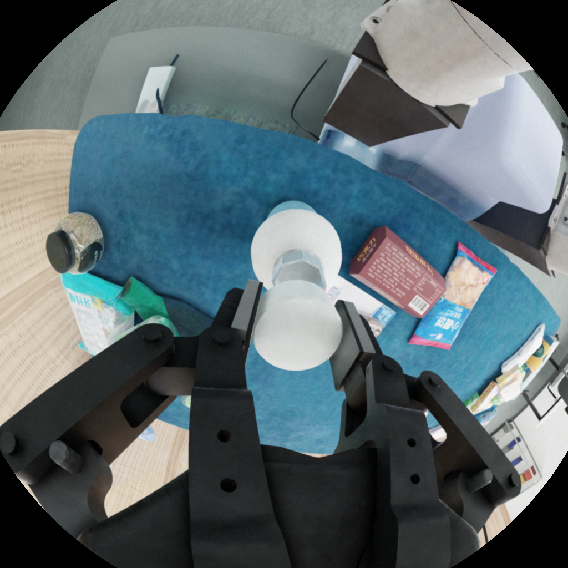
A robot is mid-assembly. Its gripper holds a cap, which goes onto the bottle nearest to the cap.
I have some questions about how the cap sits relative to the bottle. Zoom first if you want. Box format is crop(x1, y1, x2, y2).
crop(230, 240, 370, 380)
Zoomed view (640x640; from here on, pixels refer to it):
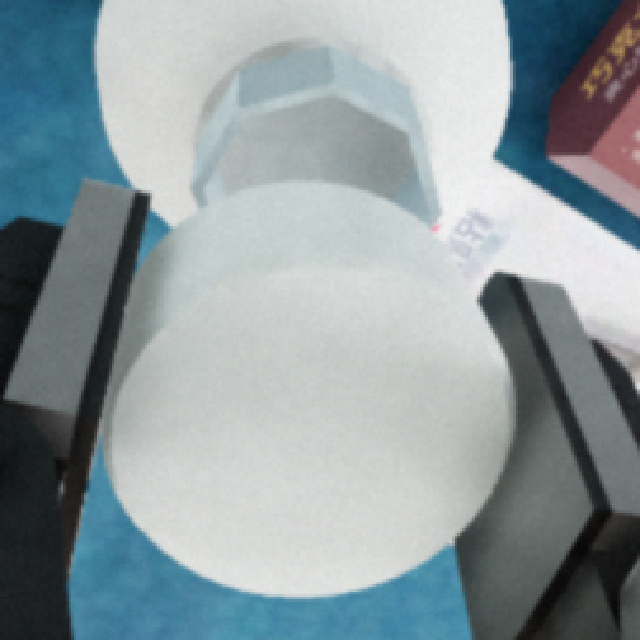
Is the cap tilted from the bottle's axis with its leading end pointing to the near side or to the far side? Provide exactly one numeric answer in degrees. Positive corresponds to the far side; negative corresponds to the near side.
6
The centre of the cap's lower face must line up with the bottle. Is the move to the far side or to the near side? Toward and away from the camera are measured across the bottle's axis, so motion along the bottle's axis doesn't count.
near side
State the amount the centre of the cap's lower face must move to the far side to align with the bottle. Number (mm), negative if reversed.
-3
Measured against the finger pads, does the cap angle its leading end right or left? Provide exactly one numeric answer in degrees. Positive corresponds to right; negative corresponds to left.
-1
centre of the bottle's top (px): (317, 201)
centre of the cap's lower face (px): (297, 352)
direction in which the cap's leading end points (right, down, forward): [-0.03, -0.35, 0.93]
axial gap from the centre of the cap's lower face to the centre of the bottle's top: 27 mm
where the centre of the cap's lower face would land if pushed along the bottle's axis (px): (292, 226)
